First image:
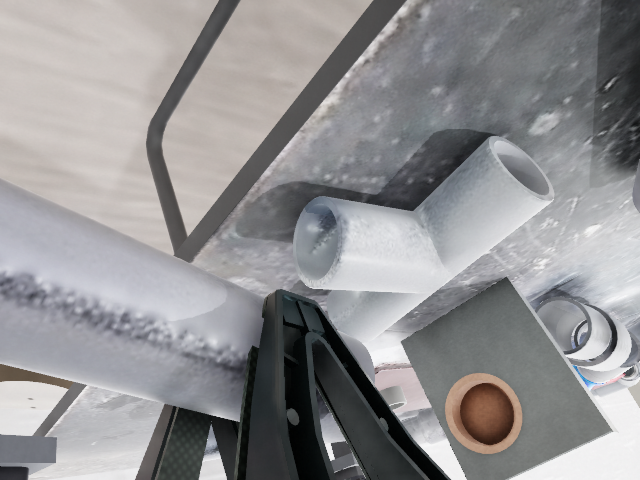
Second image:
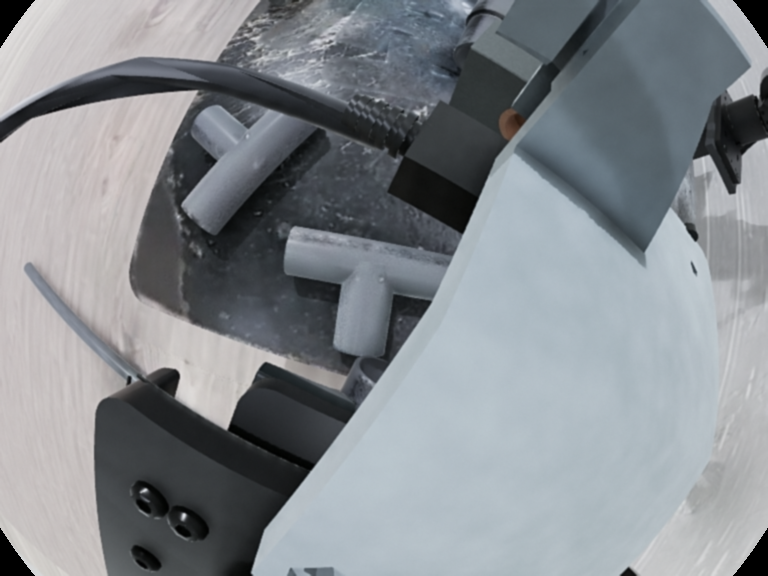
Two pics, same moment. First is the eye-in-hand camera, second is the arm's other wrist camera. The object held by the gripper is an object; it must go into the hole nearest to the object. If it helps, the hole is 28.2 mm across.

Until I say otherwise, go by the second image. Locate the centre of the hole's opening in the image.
[531, 135]
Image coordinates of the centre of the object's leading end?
[386, 374]
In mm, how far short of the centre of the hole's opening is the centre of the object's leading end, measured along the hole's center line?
127 mm
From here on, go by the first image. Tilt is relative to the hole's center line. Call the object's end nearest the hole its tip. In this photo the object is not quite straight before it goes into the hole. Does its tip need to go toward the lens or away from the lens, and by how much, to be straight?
Away from the lens, 13°
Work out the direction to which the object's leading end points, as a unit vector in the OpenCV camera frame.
[0.70, 0.42, 0.58]
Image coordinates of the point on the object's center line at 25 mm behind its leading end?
[259, 360]
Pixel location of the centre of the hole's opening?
[482, 412]
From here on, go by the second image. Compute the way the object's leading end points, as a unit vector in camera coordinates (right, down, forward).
[0.44, -0.88, -0.18]
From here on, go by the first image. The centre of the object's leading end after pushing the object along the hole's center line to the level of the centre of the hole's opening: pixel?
[481, 411]
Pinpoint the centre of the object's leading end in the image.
[335, 387]
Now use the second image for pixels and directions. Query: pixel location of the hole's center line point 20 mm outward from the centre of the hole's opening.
[515, 164]
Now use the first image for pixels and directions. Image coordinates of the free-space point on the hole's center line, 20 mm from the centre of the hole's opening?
[468, 410]
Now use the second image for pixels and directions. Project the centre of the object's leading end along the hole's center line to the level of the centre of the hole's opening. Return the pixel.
[531, 136]
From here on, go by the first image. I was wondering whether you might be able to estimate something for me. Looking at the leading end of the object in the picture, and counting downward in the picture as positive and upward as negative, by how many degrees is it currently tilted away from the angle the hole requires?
+7°
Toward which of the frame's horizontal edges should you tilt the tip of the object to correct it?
Toward the top edge
